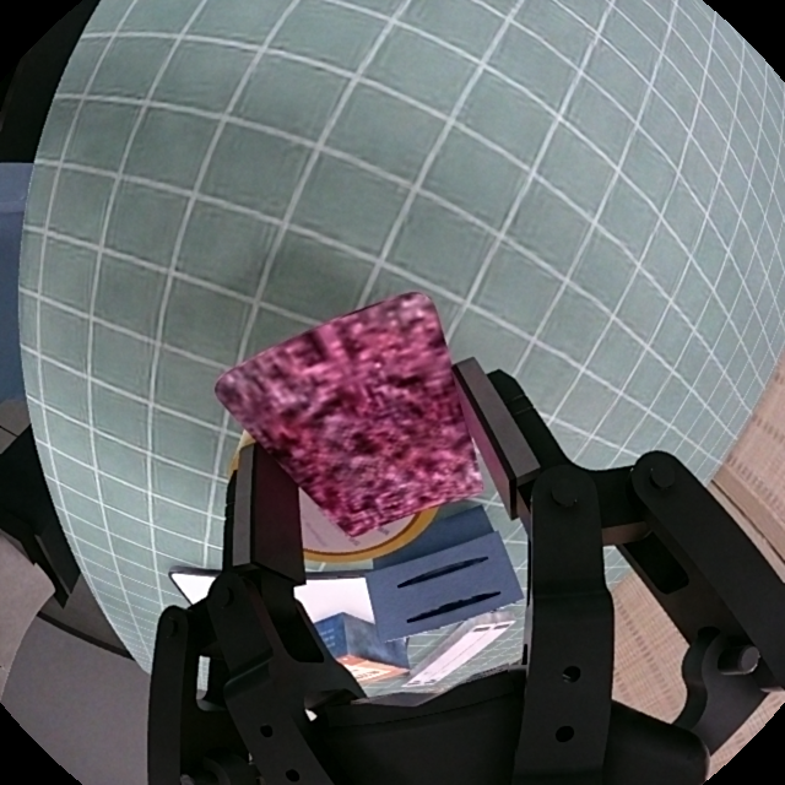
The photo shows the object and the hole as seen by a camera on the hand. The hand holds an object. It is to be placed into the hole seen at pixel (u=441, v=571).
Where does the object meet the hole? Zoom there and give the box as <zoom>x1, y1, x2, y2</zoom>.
<zoom>210, 250, 660, 700</zoom>
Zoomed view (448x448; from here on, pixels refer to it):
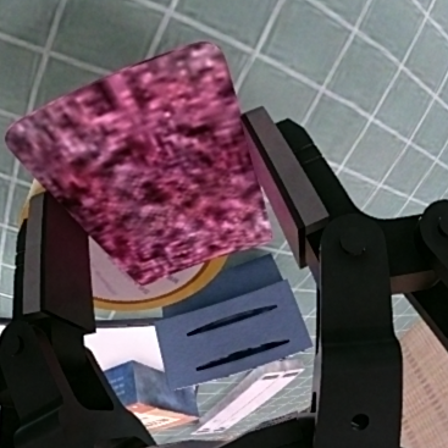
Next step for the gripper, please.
Swing the object's tail end 4° to the right and 9° toward the bottom of the picture, pivoting on its leading end. Shift the object 0.8 mm to the left and 10.9 mm toward the bottom of the picture. Then guide it straight in.
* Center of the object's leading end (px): (205, 263)
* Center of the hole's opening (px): (231, 319)
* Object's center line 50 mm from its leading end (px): (157, 185)
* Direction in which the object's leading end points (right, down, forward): [0.32, 0.70, 0.64]
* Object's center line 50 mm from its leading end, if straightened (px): (169, 206)
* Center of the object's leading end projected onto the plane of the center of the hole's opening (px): (231, 302)
